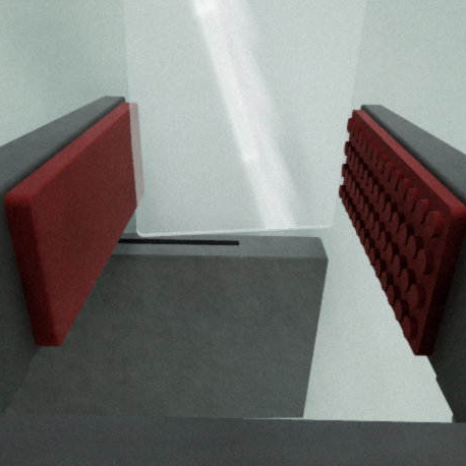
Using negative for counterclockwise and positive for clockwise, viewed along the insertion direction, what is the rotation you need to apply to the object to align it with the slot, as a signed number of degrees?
+10°
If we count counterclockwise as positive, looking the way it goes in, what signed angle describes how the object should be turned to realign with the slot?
-10°
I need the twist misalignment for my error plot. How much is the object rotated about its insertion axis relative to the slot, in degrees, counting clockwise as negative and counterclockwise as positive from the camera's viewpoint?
10°
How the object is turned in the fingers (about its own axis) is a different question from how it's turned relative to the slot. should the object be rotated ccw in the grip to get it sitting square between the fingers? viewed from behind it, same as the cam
no
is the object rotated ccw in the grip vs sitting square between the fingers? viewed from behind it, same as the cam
yes
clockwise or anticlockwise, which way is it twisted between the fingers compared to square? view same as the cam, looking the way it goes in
anticlockwise
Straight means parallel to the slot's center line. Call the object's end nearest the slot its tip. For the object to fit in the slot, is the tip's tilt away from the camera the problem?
No
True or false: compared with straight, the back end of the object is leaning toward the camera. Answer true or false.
false
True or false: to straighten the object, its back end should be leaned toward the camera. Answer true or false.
true
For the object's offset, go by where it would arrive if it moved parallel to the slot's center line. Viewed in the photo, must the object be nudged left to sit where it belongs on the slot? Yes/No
Yes
